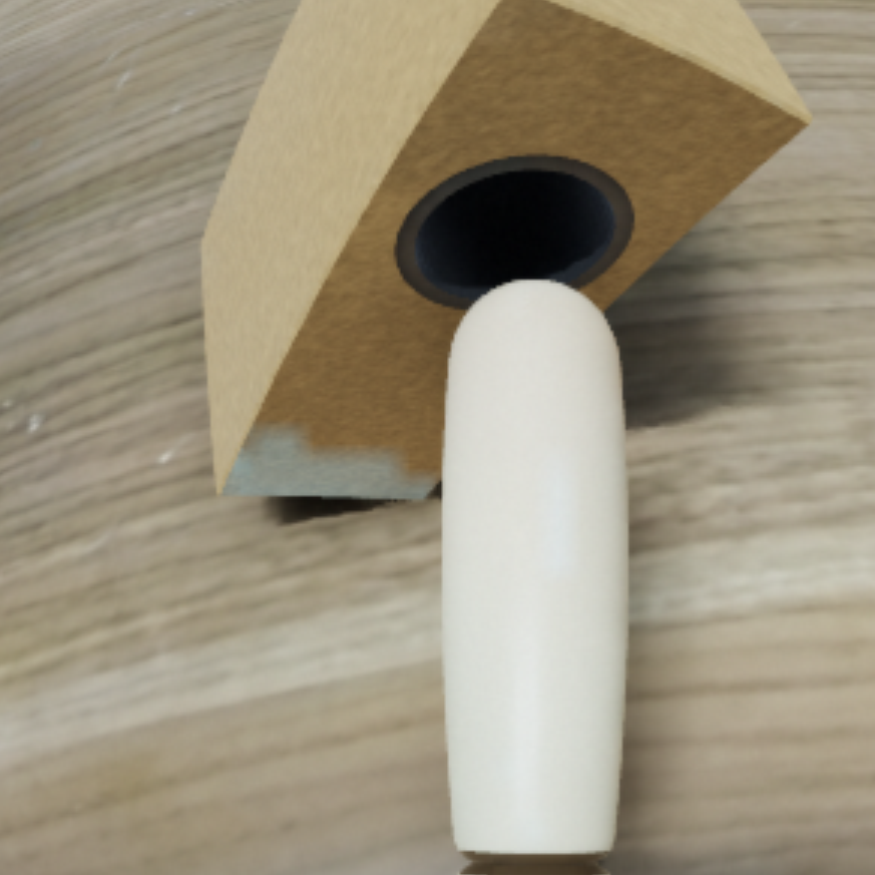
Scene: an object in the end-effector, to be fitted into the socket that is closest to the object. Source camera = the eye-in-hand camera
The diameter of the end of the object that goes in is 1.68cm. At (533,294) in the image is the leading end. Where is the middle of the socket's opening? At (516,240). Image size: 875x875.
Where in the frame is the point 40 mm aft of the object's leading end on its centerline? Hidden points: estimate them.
(534,684)
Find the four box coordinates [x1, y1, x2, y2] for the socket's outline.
[415, 169, 615, 301]
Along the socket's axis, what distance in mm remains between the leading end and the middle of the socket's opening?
7.6 mm
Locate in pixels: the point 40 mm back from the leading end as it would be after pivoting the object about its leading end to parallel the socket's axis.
(630,668)
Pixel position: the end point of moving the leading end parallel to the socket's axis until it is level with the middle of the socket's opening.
(518,241)
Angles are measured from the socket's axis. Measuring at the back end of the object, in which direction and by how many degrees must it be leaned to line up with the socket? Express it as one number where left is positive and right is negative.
-12°
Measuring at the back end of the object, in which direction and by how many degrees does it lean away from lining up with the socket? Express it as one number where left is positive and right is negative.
+12°
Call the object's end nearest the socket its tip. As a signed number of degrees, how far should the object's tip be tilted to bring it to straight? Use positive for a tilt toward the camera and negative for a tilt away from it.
-3°
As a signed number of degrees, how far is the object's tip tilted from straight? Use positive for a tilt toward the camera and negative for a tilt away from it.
+3°
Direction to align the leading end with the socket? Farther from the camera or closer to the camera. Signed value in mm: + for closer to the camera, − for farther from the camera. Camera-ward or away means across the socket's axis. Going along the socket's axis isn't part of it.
0.3
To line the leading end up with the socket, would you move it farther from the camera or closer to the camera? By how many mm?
closer, 0.3 mm
